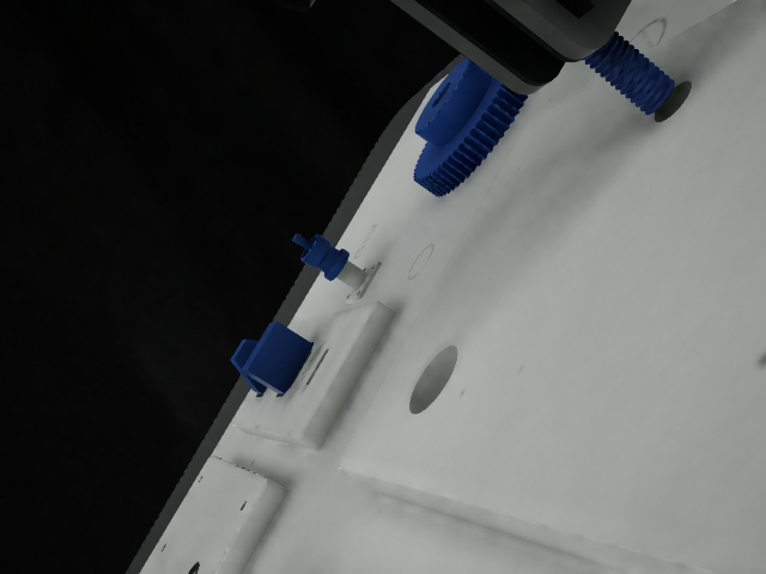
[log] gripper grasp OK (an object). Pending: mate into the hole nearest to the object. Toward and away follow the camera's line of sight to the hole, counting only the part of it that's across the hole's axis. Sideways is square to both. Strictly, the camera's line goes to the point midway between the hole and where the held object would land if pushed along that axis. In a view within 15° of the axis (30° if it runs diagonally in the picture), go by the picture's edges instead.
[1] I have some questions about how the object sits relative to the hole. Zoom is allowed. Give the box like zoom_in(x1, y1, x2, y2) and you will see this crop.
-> zoom_in(590, 20, 750, 180)
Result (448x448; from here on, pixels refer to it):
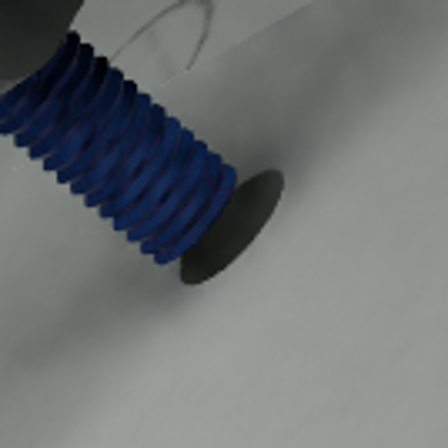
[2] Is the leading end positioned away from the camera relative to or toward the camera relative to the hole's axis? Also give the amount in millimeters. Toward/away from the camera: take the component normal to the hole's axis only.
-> Away, 2.0 mm
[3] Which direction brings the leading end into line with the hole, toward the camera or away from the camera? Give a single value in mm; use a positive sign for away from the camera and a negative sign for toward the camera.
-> -2.0
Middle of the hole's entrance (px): (229, 226)
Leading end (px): (195, 217)
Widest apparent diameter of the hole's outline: 143 px
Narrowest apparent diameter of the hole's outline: 48 px
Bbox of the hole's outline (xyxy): [179, 169, 281, 283]
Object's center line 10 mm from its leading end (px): (85, 123)
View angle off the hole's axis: 69 degrees
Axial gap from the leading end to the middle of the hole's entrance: 1.5 mm
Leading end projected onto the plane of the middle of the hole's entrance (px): (212, 230)
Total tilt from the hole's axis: 3 degrees
